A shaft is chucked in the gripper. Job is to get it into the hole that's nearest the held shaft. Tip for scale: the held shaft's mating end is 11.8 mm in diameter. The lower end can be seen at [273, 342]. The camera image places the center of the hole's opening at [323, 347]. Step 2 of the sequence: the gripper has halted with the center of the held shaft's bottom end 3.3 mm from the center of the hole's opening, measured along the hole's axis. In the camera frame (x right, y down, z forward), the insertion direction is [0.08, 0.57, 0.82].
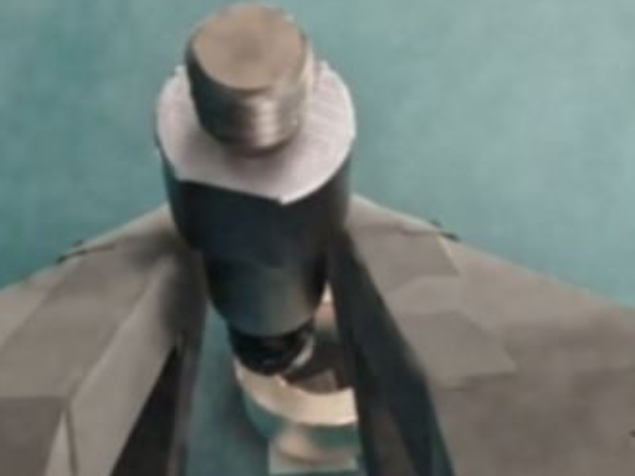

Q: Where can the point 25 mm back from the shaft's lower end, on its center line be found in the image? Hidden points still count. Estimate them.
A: [266, 259]
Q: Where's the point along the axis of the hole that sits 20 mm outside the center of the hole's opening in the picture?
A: [313, 260]
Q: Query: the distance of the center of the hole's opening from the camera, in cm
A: 17.9 cm
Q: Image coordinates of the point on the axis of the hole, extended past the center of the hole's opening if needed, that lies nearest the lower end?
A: [322, 334]
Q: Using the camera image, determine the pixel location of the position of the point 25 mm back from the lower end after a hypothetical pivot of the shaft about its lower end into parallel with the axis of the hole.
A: [252, 228]
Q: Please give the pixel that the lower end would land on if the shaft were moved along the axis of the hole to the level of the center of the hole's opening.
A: [275, 355]
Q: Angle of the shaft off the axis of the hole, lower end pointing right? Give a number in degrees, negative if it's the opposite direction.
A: -3
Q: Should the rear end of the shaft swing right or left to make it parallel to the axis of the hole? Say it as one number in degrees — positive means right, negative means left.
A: -3
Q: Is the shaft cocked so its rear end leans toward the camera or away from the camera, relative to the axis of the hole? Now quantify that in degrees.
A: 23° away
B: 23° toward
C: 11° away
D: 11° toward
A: D
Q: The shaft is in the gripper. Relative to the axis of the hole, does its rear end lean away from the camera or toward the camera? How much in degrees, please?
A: 11° toward
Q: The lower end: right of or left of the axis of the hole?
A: left
